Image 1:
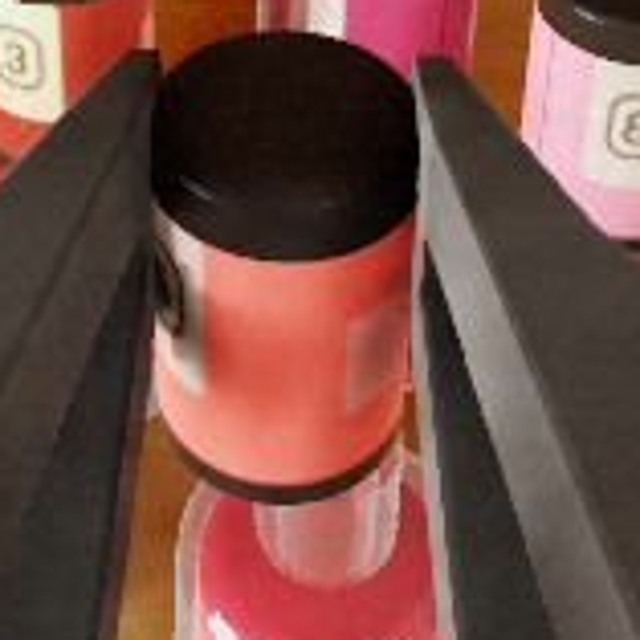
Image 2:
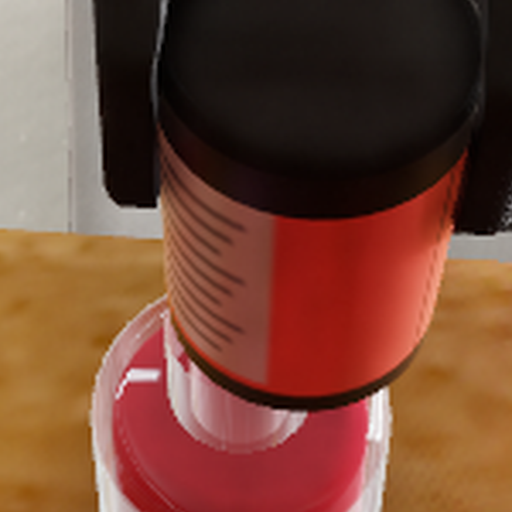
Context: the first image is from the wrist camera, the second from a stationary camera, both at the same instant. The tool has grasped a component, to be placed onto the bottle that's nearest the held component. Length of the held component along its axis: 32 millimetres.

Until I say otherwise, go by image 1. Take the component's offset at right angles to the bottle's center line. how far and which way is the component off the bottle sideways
4.7 mm left
